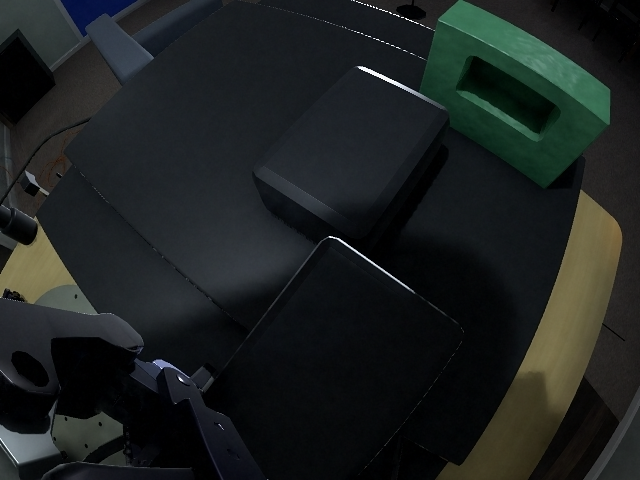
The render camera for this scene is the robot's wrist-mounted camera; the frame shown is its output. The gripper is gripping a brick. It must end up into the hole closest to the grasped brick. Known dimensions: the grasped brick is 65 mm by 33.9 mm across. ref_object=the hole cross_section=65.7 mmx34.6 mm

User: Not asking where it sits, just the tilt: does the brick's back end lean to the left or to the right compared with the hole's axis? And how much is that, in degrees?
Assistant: left, 1°

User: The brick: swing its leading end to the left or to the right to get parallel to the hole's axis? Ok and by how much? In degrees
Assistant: left, 1°

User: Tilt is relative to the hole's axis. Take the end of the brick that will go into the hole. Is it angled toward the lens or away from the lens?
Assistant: Toward the lens

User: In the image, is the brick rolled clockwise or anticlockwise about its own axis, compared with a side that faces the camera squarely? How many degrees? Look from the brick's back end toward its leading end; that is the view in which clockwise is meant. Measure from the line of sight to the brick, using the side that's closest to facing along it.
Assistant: clockwise, 3°

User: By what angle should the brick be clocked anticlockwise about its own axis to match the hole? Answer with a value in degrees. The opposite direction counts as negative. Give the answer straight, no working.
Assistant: 1

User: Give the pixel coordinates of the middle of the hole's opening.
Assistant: (506, 99)

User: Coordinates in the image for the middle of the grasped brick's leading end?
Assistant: (394, 285)

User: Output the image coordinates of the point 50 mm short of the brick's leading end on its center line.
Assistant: (319, 386)

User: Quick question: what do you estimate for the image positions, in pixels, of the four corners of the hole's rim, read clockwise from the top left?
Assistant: (468, 52), (564, 110), (537, 144), (453, 91)

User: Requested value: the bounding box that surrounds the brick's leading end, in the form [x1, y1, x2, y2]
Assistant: [330, 230, 469, 328]

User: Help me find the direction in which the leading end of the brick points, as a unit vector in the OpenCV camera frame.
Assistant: [0.60, -0.78, 0.16]

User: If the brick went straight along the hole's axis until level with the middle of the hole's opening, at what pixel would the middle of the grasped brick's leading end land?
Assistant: (503, 95)
